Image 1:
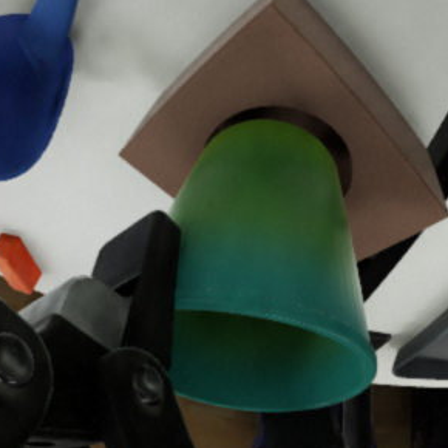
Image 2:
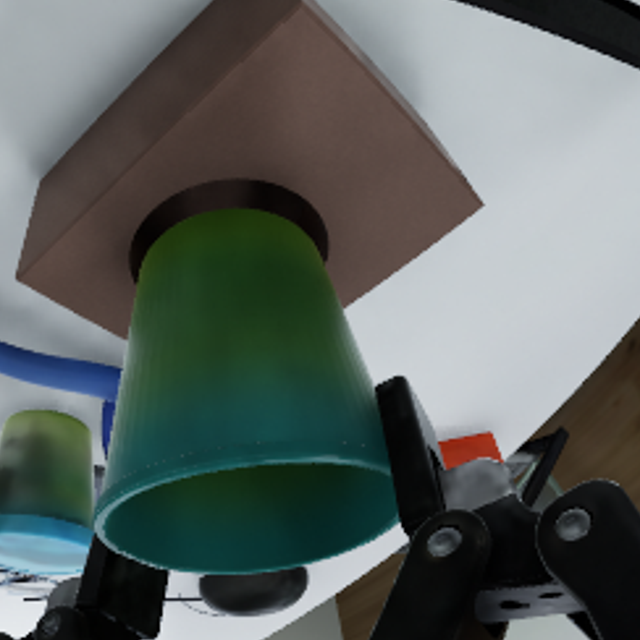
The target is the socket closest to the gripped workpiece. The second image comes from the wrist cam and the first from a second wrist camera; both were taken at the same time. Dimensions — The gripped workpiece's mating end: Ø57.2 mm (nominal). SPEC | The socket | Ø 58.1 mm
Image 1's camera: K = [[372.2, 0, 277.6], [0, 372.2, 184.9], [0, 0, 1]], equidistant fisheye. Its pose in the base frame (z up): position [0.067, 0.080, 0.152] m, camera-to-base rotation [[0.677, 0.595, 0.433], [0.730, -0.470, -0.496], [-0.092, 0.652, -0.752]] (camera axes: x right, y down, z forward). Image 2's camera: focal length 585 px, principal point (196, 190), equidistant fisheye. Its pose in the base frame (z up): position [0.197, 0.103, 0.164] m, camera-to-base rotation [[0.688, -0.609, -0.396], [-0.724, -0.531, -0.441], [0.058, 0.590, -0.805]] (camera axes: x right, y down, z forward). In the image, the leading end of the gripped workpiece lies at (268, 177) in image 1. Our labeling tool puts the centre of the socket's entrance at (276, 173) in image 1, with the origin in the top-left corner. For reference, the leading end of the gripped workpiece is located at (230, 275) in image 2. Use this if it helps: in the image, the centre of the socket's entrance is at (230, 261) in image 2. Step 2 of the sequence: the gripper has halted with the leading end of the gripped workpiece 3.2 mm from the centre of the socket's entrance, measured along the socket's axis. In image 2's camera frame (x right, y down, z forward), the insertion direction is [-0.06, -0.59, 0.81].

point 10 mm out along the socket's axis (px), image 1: (273, 190)
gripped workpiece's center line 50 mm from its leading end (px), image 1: (250, 288)
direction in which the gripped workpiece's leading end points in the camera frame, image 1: [0.08, -0.64, 0.77]
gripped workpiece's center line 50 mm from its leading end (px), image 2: (247, 424)
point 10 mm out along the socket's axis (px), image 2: (234, 285)
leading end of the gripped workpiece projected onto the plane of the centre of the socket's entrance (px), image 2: (229, 268)
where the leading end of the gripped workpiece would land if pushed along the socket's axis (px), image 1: (268, 172)
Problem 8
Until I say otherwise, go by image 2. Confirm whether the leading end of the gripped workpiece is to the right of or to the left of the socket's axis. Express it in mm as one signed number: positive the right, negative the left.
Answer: -0.5
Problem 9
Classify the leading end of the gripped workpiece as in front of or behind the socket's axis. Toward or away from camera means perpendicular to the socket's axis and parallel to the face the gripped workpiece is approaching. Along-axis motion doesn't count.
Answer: behind
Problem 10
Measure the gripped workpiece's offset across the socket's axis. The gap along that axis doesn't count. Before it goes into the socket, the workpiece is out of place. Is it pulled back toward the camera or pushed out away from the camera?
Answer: Pushed out
